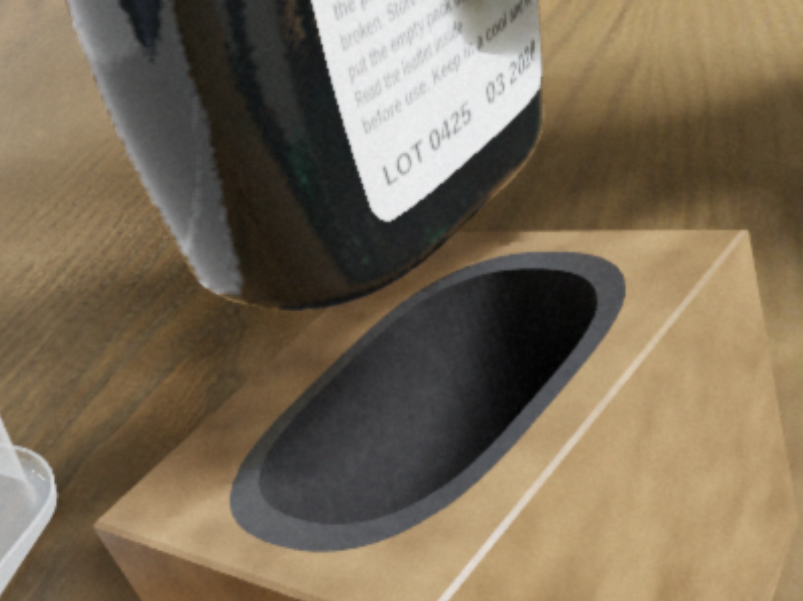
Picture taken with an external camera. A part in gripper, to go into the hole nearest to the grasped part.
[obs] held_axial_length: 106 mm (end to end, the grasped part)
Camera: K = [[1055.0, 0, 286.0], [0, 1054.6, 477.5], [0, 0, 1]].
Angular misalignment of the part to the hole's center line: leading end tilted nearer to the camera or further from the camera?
further

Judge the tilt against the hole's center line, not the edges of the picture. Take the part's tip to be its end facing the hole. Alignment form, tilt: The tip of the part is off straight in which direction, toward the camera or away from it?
The tip is off straight by 5° away from the camera.

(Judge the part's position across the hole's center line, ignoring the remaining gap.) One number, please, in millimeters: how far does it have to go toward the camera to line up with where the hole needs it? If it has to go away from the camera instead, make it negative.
-2.7 mm

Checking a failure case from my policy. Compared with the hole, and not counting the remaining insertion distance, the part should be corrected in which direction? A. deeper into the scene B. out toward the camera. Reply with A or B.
A

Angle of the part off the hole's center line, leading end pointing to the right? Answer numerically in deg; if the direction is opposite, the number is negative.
-6

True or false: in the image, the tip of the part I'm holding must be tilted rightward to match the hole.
True
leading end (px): (375, 209)
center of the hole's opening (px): (429, 382)
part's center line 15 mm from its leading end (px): (346, 89)
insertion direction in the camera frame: [0.38, 0.76, 0.53]
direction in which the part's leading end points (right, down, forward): [0.27, 0.74, 0.62]
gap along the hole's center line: 27.1 mm
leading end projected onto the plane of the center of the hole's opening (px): (443, 388)
